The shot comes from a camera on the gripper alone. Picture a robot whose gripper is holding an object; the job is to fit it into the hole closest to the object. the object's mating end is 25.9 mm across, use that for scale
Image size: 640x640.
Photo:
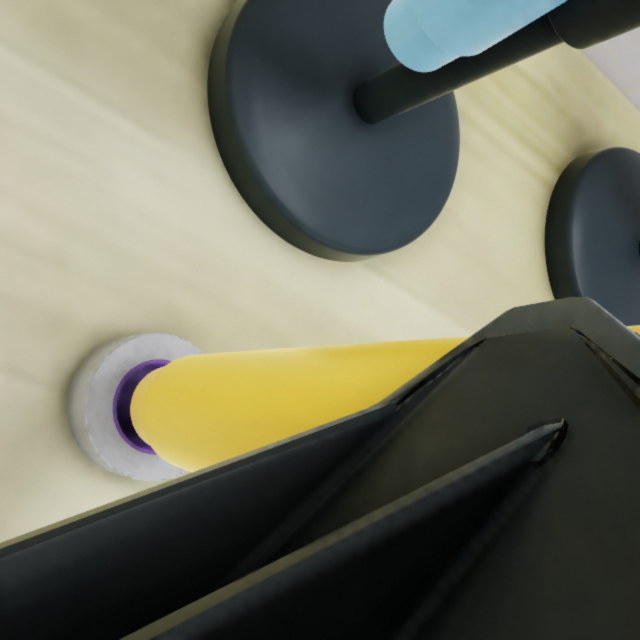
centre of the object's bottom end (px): (170, 407)
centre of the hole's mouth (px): (158, 406)
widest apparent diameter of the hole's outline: 88 px
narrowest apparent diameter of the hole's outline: 81 px
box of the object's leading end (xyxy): [129, 365, 209, 450]
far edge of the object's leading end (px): (209, 411)
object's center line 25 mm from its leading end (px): (206, 412)
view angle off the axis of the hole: 23 degrees
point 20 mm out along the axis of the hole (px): (187, 409)
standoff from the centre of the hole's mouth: 13.6 mm
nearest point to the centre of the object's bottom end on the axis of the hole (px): (177, 408)
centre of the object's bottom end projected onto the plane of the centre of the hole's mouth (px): (152, 406)

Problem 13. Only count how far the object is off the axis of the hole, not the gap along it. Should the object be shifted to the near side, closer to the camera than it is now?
No

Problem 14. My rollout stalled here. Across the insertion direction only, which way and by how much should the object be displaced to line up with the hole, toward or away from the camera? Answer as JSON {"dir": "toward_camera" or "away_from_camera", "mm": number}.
{"dir": "away_from_camera", "mm": 2.2}

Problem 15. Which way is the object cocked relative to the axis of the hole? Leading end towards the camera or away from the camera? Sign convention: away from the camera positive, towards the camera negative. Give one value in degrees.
+3
